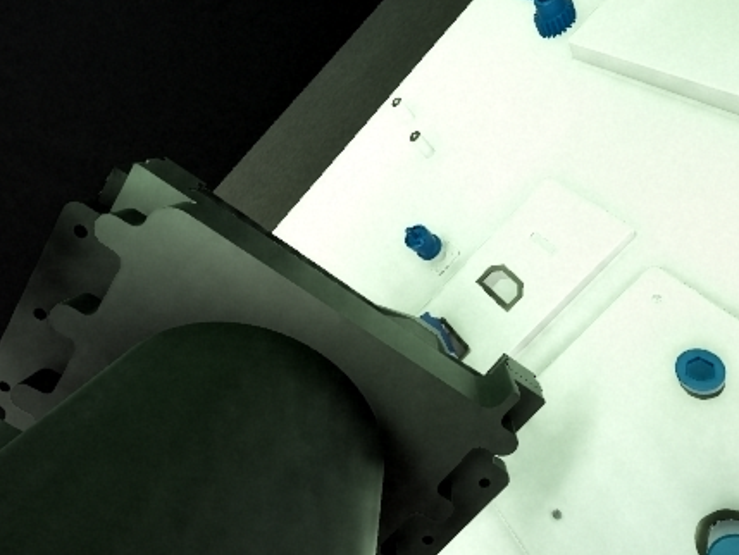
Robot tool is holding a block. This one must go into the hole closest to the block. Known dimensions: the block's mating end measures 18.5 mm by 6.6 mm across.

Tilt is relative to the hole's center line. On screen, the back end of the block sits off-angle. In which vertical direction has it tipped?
Down
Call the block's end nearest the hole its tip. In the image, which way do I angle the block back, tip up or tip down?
Tip down
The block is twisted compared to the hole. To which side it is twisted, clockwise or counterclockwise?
Clockwise
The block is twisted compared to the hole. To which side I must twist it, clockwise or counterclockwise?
Counterclockwise
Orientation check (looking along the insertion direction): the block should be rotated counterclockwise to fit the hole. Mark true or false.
True
